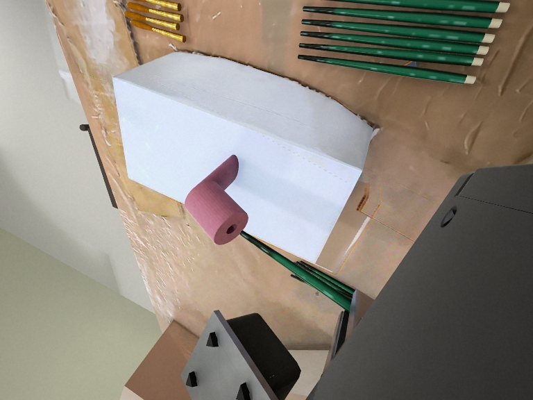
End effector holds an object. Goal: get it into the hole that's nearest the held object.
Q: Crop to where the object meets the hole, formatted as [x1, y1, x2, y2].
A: [200, 180, 300, 280]
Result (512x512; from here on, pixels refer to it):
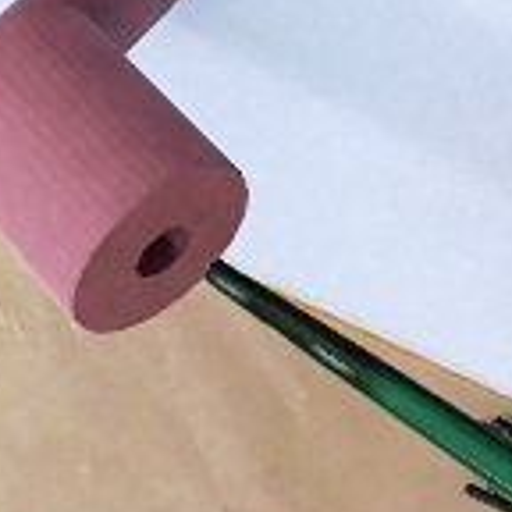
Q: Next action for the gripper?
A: Swing the object's rear end 12° left and 6° to the near side, pivoting on its leading end. Move the object 2.7 mm left and 2.9 mm to the far side. Then guide it straight in.
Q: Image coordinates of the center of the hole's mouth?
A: (164,251)
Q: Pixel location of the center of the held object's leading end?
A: (206,266)
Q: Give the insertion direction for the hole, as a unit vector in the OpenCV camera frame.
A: [-0.66, -0.61, 0.44]
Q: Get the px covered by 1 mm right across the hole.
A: 7.8
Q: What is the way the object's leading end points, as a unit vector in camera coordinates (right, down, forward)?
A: [-0.82, -0.49, 0.30]
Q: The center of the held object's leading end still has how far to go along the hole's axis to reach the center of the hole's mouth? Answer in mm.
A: 7.0 mm
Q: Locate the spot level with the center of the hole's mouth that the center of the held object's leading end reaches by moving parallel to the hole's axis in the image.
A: (172,229)
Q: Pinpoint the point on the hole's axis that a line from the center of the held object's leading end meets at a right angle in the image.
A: (197,288)
